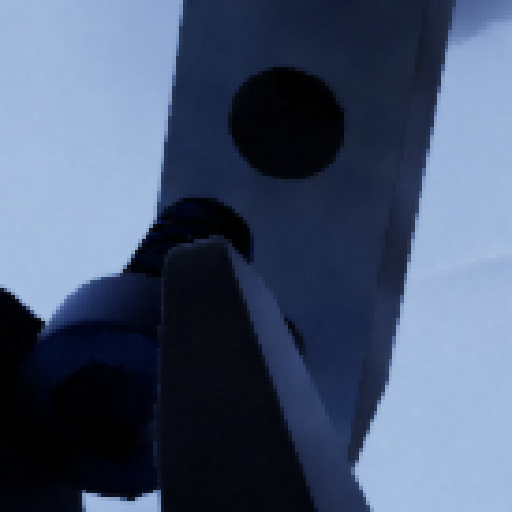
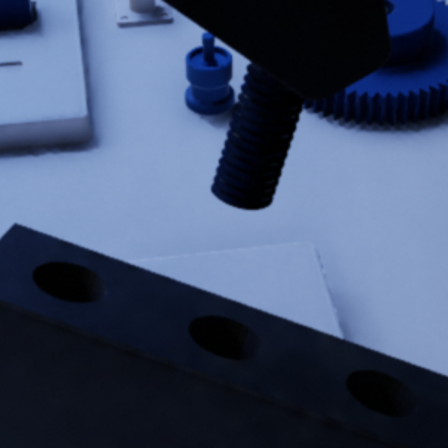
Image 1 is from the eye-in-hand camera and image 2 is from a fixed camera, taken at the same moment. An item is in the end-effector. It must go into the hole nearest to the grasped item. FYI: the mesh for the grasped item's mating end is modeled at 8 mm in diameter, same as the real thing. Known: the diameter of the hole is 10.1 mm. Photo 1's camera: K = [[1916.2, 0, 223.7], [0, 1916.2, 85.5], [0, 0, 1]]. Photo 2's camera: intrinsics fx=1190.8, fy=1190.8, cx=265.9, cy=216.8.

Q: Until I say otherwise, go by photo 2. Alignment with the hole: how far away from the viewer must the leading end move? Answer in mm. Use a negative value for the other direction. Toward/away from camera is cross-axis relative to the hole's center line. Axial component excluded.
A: -2

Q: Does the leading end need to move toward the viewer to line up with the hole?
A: yes

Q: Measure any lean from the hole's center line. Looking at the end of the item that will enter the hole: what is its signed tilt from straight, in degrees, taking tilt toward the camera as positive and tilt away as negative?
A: -3°

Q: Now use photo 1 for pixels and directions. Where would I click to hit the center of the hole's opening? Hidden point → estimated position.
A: (286, 124)

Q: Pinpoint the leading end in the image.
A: (202, 243)

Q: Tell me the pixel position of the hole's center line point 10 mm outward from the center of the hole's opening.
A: (259, 162)

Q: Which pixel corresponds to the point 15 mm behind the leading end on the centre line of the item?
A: (156, 324)

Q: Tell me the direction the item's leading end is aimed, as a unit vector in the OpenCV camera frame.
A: [0.20, -0.30, 0.93]

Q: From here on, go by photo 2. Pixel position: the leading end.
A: (241, 195)

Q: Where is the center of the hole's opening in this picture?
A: (225, 337)

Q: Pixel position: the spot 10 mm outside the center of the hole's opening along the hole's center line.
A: (246, 273)

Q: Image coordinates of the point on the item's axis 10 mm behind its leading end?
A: (263, 125)

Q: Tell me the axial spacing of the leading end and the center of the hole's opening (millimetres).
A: 19 mm

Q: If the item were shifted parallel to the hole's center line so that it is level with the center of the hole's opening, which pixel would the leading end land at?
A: (200, 321)

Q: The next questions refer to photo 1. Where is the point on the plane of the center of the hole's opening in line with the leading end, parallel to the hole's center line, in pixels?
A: (260, 162)
